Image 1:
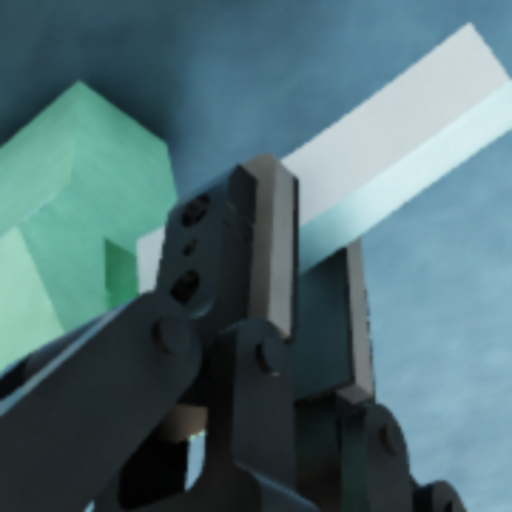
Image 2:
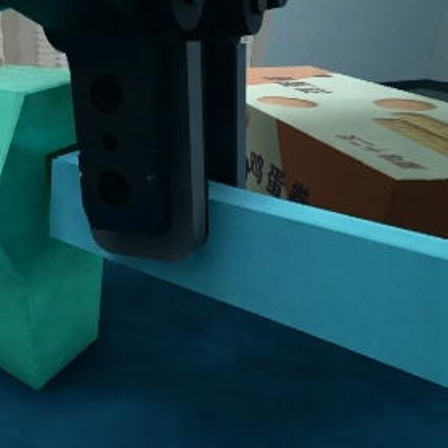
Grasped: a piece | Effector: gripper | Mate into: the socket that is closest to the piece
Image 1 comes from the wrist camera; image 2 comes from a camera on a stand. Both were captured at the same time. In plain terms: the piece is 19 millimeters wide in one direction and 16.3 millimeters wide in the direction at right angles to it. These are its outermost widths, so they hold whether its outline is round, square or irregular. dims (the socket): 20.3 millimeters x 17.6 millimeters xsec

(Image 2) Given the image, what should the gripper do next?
Turn the piece 4° anticlockwise, as seen from its tail end. Shift the piece 1 mm toward the top of the picture and 4 mm away from the viewer. Then slide it straight in.

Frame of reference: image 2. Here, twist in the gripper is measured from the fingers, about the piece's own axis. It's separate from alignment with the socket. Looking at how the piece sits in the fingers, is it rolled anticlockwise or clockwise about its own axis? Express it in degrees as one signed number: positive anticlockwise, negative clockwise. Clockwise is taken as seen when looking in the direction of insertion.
2

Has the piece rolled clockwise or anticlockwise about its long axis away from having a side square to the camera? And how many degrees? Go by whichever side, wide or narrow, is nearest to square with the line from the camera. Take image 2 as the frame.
24° anticlockwise
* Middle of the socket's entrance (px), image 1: (138, 294)
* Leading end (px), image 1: (168, 293)
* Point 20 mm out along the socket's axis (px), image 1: (214, 239)
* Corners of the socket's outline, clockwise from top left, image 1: (103, 236), (166, 273), (174, 353), (106, 318)
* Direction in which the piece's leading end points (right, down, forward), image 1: [-0.77, 0.57, 0.29]
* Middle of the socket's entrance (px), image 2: (68, 184)
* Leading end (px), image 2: (72, 189)
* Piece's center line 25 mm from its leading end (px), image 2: (166, 219)
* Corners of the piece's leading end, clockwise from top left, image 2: (52, 158), (95, 145), (90, 216), (49, 235)
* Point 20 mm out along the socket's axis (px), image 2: (138, 203)
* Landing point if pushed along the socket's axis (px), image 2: (59, 186)
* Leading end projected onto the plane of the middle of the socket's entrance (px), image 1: (152, 304)

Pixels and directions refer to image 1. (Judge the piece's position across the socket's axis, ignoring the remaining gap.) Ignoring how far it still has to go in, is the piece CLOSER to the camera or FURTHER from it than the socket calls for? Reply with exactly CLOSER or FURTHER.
FURTHER

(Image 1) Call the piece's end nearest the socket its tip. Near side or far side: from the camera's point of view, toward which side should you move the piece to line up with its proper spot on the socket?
Near side
